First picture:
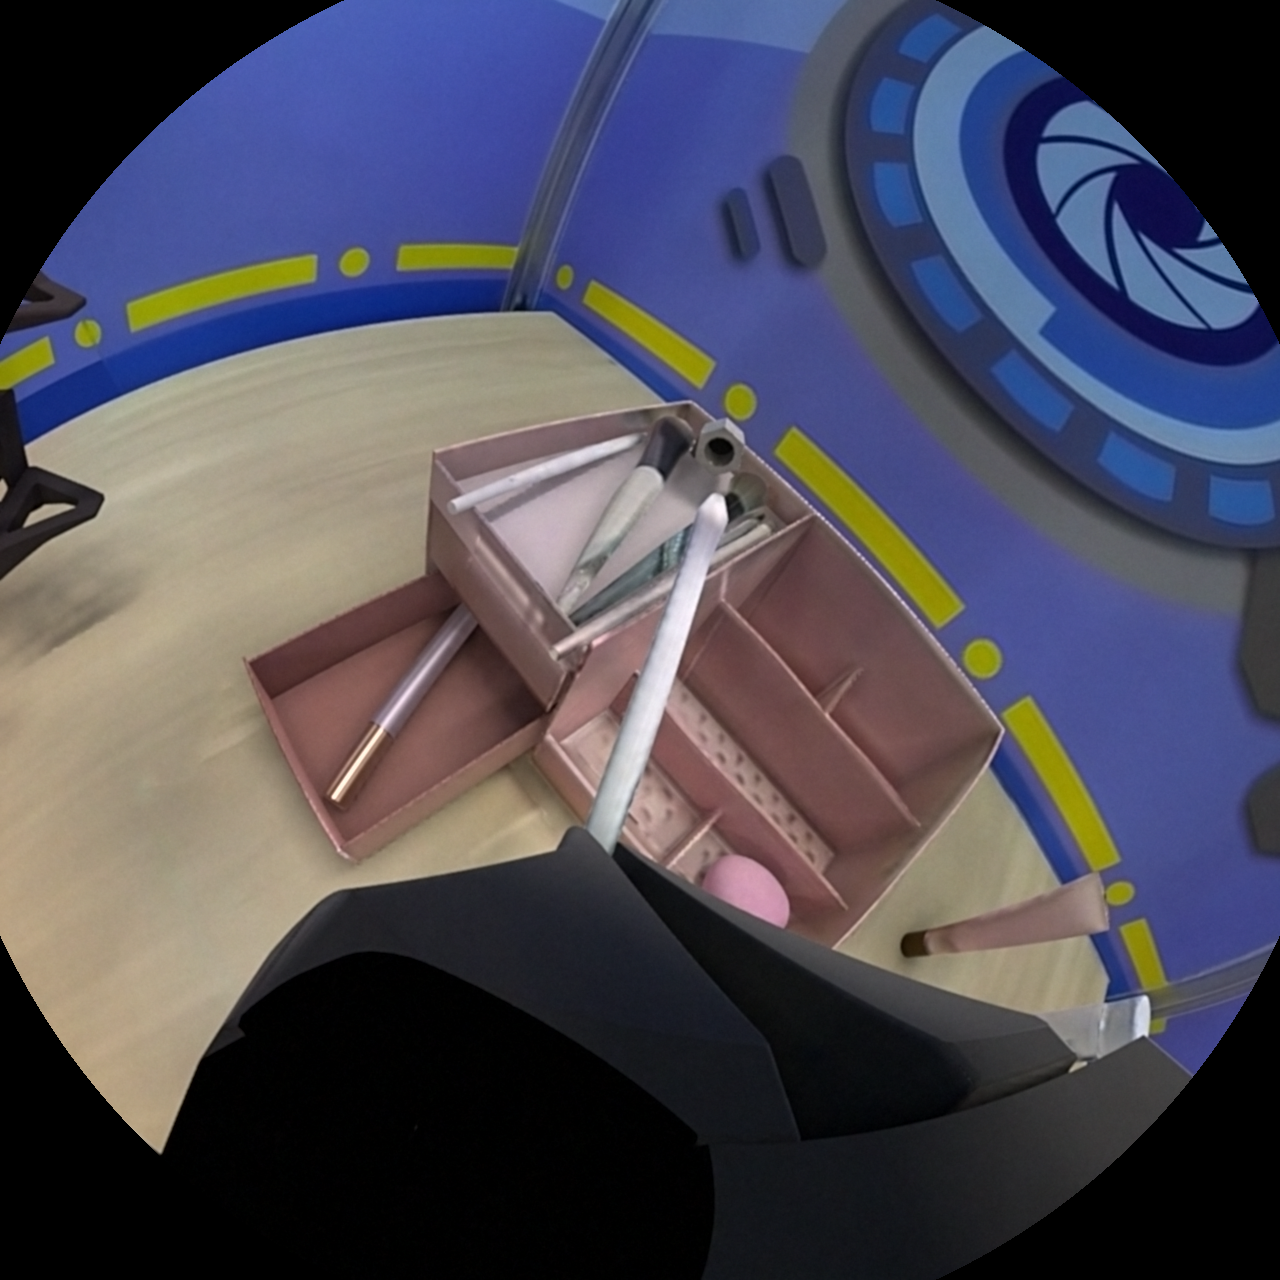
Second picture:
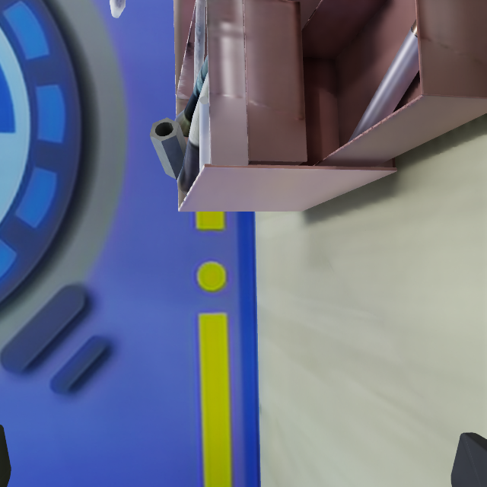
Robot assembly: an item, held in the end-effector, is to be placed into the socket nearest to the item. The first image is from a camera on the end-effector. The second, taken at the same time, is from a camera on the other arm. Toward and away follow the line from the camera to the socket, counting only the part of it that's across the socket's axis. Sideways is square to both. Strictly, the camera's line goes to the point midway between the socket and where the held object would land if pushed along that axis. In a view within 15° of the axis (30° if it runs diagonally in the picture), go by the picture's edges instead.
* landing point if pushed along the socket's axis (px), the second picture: (159, 129)
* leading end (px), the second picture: (115, 16)
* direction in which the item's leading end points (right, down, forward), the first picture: [0.31, -0.82, 0.48]
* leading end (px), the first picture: (717, 498)
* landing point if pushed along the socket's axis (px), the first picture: (724, 447)
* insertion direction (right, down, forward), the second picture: [0.12, 0.49, 0.86]

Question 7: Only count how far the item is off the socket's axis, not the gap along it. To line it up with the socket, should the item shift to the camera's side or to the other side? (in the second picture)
the camera's side

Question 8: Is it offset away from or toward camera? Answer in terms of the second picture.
Away
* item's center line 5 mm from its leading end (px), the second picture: (116, 8)
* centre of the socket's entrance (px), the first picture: (719, 452)

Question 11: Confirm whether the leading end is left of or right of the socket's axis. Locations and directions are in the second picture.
left

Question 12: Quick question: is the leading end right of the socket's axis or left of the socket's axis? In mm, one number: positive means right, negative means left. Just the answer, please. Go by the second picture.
-3.0
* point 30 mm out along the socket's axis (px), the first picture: (717, 463)
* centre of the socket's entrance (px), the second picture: (164, 129)
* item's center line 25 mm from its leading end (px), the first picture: (695, 564)

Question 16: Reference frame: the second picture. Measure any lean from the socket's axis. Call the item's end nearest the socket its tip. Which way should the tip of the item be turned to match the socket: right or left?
Right

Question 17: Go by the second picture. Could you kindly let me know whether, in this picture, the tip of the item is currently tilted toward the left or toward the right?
The tip is tilted toward the left.
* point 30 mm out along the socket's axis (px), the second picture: (152, 99)

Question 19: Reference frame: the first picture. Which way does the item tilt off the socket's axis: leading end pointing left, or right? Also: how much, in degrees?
8.9 deg right

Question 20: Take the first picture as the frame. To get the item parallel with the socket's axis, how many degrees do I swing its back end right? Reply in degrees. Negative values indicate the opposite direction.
+8.9
